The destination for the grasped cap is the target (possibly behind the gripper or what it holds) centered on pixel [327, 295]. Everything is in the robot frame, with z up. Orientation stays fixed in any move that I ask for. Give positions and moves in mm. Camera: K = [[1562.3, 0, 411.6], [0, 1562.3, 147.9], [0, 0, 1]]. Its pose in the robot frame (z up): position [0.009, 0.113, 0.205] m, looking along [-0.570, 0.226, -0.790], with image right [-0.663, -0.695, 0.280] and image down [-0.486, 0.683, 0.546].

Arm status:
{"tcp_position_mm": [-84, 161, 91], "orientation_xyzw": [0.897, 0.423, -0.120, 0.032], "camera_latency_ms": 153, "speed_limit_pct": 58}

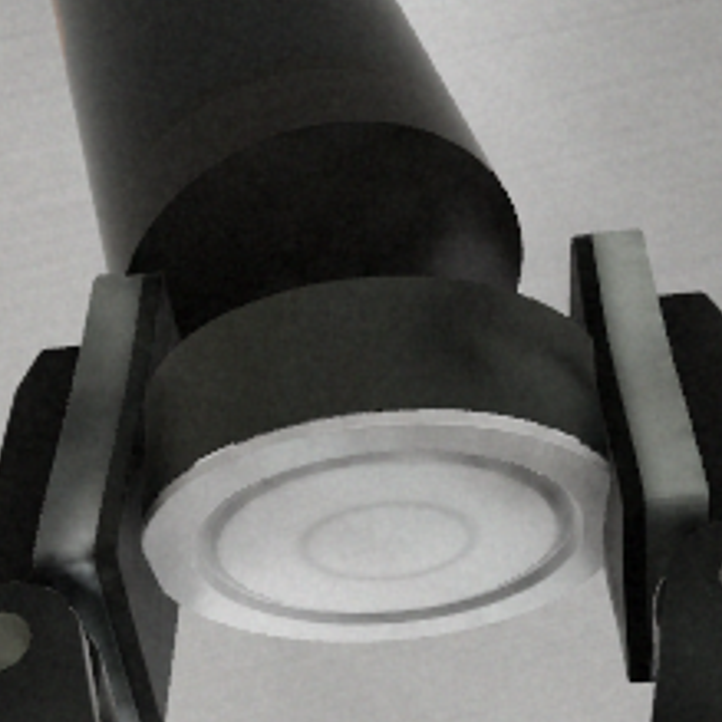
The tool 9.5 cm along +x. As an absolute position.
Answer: [11, 161, 91]
